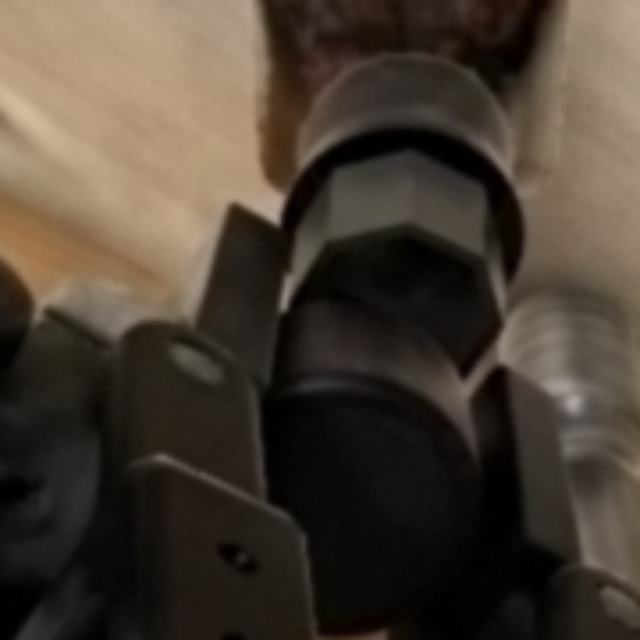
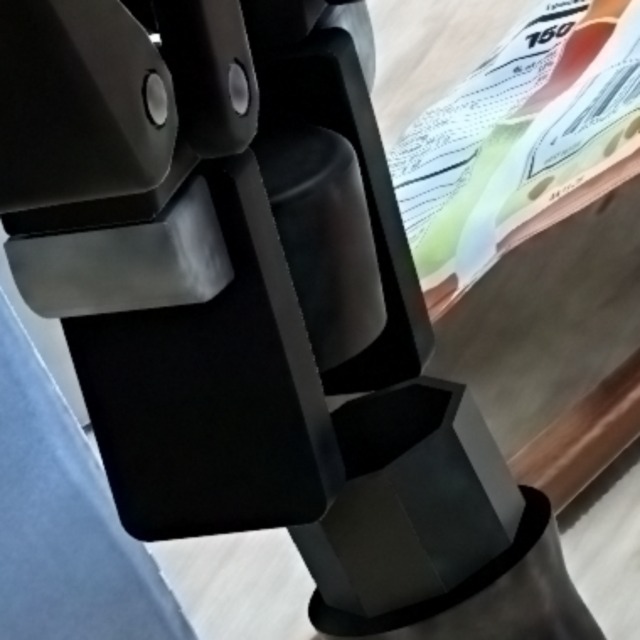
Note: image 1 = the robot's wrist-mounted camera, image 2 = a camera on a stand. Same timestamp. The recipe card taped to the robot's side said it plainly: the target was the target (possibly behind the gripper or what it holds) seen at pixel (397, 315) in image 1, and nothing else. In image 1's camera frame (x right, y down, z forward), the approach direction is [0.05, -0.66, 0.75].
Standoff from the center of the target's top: 12.2 mm
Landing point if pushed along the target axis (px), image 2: (307, 445)
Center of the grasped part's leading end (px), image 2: (254, 343)
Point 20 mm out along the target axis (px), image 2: (278, 266)
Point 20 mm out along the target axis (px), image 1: (392, 439)
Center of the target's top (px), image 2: (366, 436)
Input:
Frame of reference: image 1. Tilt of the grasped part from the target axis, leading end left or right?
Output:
Left
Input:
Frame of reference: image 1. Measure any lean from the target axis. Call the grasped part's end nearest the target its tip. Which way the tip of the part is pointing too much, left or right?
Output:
It points too much to the left.
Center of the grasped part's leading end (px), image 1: (335, 427)
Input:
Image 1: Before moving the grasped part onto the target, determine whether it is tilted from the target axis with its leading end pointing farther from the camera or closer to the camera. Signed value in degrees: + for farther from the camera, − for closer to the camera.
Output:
13
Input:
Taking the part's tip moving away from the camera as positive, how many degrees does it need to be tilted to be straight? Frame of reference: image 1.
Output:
-13°
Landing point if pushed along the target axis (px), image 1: (340, 354)
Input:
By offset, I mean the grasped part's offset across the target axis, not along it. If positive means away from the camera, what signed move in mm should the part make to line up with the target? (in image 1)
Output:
-5.3 mm
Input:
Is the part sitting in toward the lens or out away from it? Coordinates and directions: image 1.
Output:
out
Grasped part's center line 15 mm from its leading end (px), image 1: (333, 499)
